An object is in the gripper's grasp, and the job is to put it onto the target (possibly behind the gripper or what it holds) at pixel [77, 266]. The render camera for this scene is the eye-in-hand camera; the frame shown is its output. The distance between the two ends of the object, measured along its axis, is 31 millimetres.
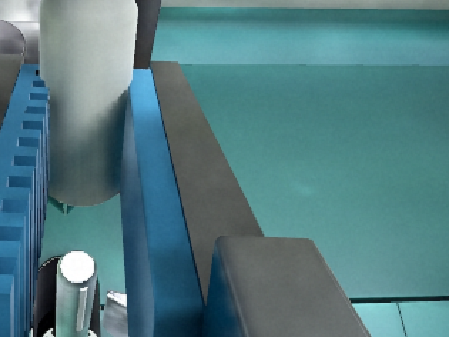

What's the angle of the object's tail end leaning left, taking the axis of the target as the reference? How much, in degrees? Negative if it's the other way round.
+2

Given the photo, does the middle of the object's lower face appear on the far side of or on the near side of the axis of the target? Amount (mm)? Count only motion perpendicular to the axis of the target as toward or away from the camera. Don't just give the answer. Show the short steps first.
Leading end at (81, 180), target at (77, 266)
Gap along the axis ≈ 36.4 mm
Pushed straight on, it lands at (73, 281)
Its miss has a component of 15.3 px to the near side
Scale that way ≈ 5.28 px/mm
Offset = 15.3 / 5.28 = 2.9 mm
So: near side, 2.9 mm

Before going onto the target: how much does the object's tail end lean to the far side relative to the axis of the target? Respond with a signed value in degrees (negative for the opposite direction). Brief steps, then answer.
If it were straight, the object would be seen about 30° from end-on
It's seen about 48° from end-on
Its tail end leans 48 - 30 = 18° to the far side, so its leading end points to the near side
So: +18
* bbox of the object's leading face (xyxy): [40, 154, 122, 209]
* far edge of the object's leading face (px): (84, 154)
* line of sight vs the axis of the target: 23°
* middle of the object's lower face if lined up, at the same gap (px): (86, 162)
